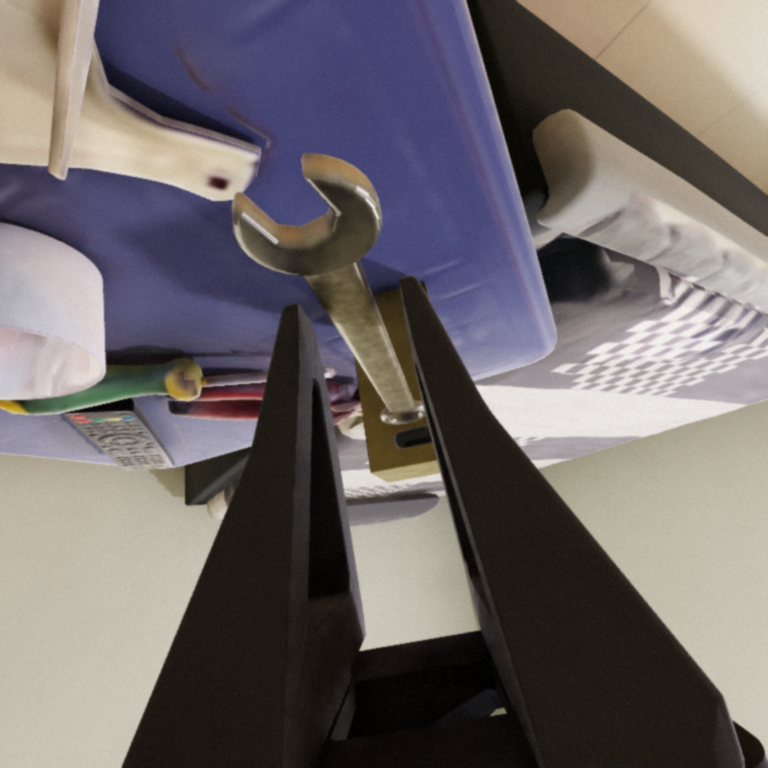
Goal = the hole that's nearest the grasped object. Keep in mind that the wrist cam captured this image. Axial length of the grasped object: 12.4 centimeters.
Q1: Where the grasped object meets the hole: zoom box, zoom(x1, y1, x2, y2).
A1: zoom(340, 340, 470, 470)
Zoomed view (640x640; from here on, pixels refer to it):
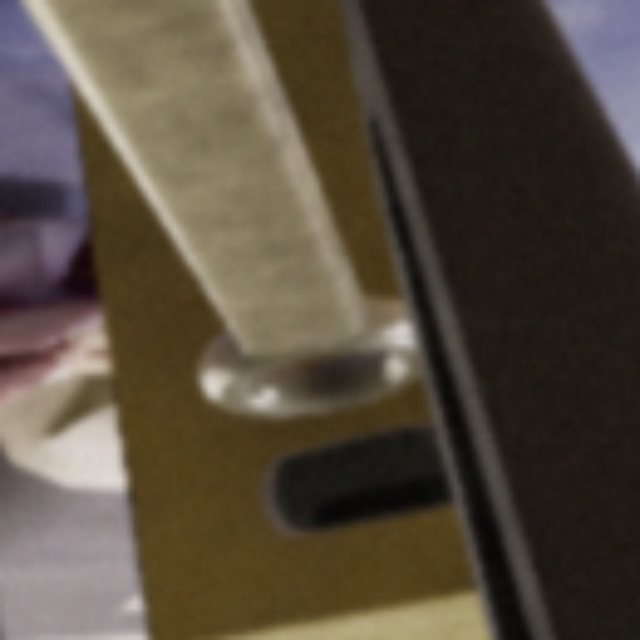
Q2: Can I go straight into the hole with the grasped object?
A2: Yes. It's lined up and straight, so slide it straight in.
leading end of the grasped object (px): (336,391)
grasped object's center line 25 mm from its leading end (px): (286,293)
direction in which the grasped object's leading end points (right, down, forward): [0.18, 0.34, 0.92]
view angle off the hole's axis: 14°
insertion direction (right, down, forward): [0.20, 0.31, 0.93]
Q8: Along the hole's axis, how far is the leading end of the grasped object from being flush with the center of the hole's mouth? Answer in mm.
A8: Can't tell exactly when looking along the axis: probably 27 to 49 mm. A look from the side would settle it.
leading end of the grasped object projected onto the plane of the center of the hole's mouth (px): (390,474)
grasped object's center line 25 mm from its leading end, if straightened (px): (278,303)
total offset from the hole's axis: 0 mm
